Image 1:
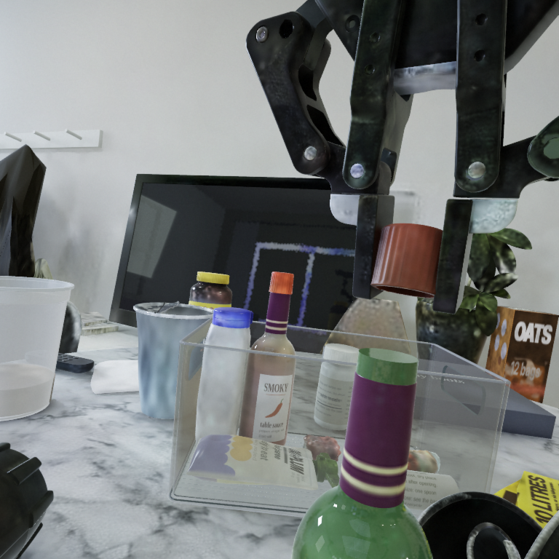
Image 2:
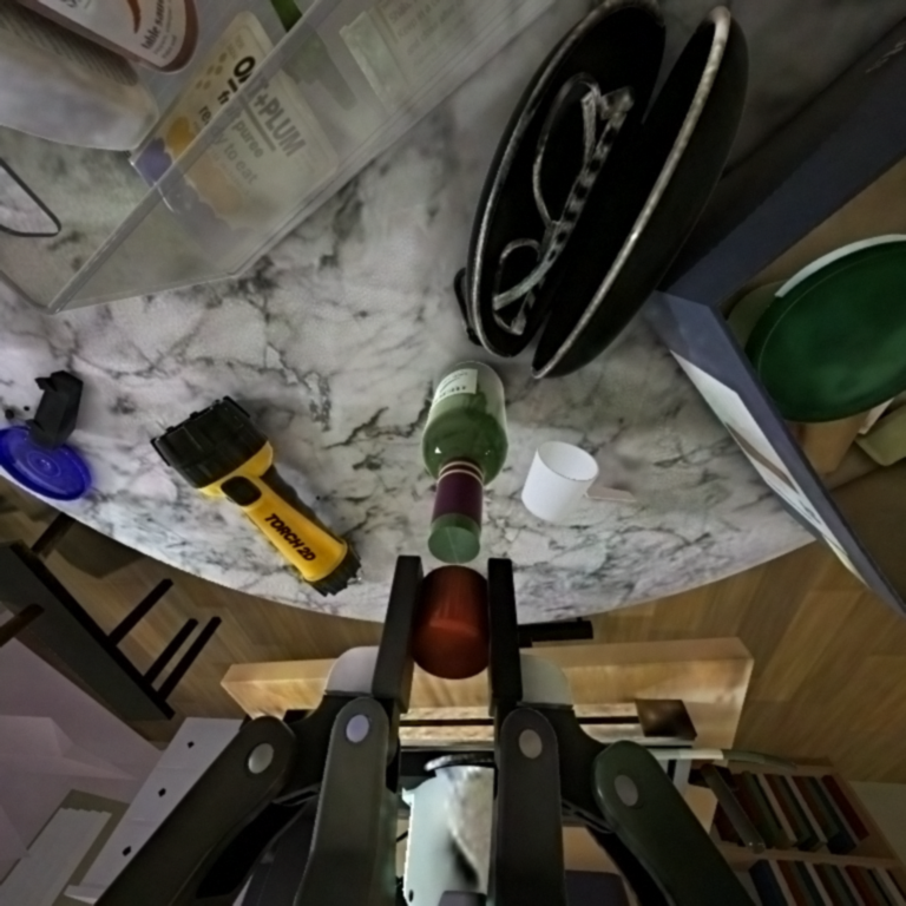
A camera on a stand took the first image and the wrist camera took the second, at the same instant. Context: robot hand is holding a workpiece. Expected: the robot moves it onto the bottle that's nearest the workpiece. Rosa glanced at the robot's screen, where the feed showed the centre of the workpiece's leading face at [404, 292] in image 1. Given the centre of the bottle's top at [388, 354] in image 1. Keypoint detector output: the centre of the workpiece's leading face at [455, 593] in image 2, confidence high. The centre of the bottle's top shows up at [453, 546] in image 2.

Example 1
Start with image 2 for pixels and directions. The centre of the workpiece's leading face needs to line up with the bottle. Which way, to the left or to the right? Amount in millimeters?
left, 2.2 mm
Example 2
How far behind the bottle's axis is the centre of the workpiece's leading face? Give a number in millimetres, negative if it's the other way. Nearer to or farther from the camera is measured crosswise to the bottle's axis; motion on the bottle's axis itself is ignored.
-2.1
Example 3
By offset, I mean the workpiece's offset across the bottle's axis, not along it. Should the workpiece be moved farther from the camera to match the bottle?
Yes
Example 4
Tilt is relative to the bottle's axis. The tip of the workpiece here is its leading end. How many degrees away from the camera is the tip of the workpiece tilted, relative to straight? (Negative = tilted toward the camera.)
8°
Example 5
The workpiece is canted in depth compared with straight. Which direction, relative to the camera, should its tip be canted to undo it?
Toward the camera
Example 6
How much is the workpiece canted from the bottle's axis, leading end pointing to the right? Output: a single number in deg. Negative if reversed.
-1
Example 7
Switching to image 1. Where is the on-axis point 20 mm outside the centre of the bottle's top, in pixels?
[395, 298]
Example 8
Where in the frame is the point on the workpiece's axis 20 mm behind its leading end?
[414, 237]
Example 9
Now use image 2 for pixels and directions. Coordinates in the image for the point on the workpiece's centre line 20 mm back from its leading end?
[451, 646]
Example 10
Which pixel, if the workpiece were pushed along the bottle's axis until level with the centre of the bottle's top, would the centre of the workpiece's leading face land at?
[459, 543]
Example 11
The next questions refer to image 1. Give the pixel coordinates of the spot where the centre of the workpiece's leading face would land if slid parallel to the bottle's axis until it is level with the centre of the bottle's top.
[396, 355]
